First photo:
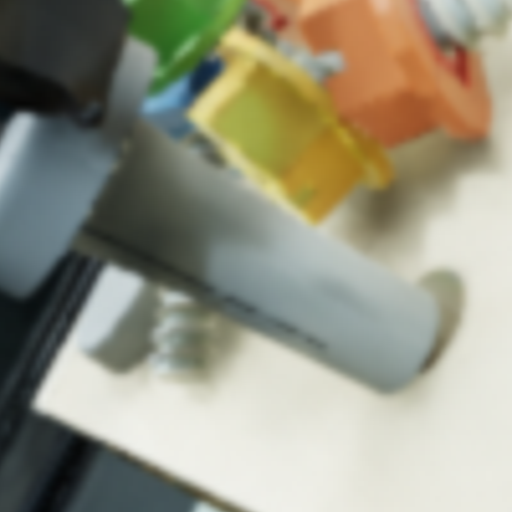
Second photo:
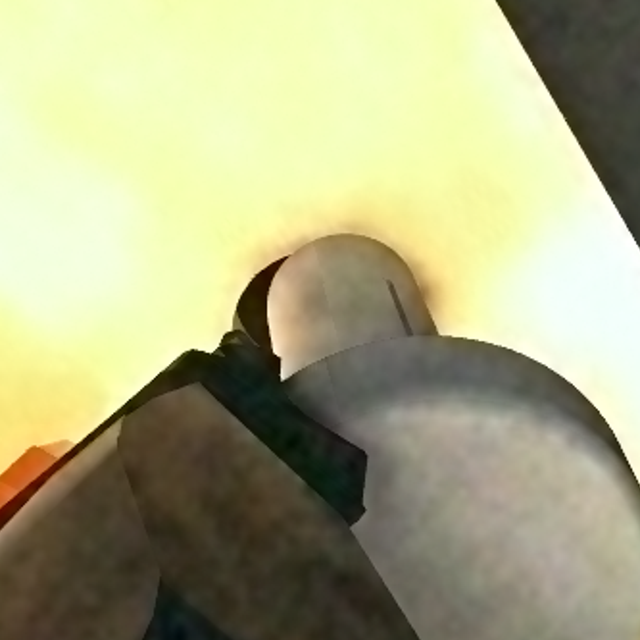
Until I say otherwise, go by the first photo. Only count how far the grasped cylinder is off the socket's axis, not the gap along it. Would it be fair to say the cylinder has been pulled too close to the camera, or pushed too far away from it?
pulled
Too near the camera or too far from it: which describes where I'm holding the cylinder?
Too near the camera.
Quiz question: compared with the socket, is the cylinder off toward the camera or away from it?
Toward it
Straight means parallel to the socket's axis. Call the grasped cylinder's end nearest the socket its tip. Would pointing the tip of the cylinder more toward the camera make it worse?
Yes
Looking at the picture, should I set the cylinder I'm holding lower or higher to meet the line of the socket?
higher
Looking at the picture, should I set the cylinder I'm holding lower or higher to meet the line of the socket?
higher
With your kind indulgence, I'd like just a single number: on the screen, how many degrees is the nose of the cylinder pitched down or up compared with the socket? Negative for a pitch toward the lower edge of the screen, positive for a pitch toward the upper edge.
+3°
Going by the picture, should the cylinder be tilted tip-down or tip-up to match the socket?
tip-down
